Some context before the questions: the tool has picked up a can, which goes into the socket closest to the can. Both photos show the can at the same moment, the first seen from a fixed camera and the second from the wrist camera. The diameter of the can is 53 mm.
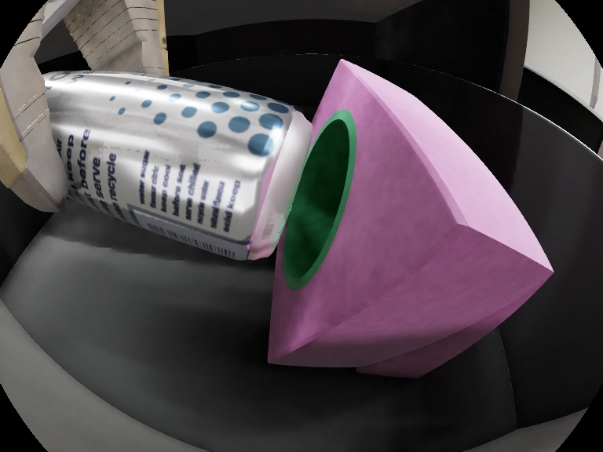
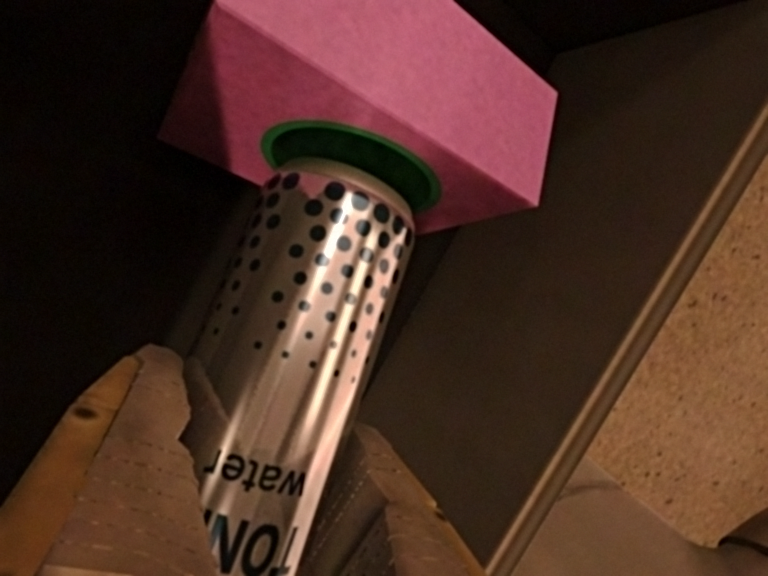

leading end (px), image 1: (289, 190)
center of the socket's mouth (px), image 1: (310, 197)
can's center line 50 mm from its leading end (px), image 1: (156, 151)
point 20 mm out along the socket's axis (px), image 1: (252, 181)
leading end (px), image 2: (347, 195)
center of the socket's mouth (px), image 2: (351, 176)
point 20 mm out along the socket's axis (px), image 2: (336, 230)
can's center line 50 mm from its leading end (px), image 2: (293, 335)
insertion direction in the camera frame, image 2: [0.23, -0.95, 0.22]
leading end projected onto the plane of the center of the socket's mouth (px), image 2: (353, 176)
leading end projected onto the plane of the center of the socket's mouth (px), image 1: (310, 196)
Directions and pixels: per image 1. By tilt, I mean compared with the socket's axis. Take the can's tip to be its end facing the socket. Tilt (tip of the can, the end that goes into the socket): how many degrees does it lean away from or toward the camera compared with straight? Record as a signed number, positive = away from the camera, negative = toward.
-5.0°
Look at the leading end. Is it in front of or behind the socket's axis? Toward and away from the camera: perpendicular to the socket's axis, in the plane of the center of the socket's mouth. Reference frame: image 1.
in front
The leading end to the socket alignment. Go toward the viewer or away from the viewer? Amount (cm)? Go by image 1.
away, 0.07 cm
